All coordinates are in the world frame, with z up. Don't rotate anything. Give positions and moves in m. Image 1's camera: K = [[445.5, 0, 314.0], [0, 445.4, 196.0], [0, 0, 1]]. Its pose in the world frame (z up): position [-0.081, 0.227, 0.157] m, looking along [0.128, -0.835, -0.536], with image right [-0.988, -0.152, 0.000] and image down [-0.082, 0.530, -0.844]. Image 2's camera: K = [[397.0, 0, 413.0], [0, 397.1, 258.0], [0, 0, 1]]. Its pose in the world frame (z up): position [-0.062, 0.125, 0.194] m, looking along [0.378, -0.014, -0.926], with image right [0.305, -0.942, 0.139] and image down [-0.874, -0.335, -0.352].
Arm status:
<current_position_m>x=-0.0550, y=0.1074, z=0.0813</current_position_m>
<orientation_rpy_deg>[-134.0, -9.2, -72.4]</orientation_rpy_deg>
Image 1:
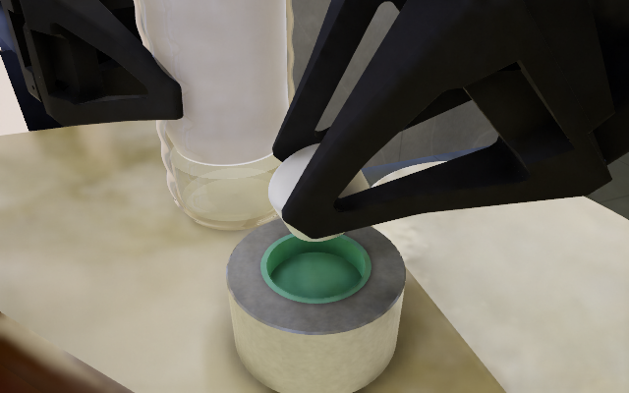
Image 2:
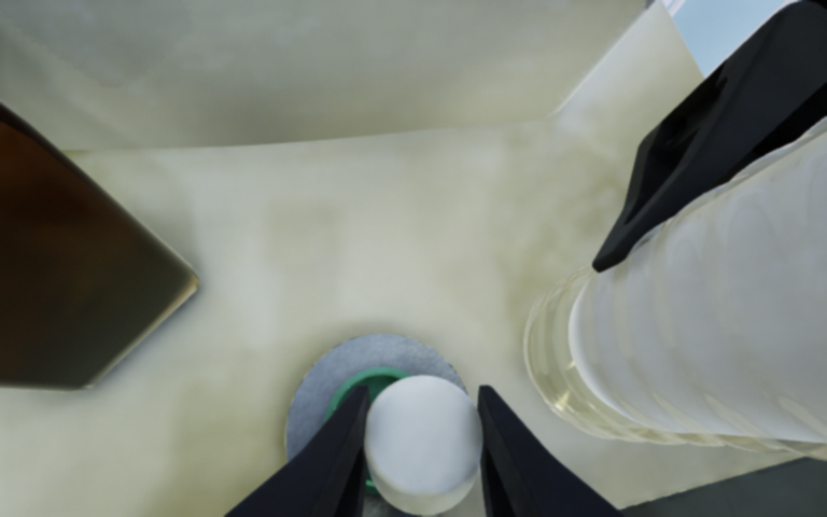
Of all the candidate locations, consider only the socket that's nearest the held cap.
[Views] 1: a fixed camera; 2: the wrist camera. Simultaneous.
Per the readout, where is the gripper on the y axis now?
0.1074 m
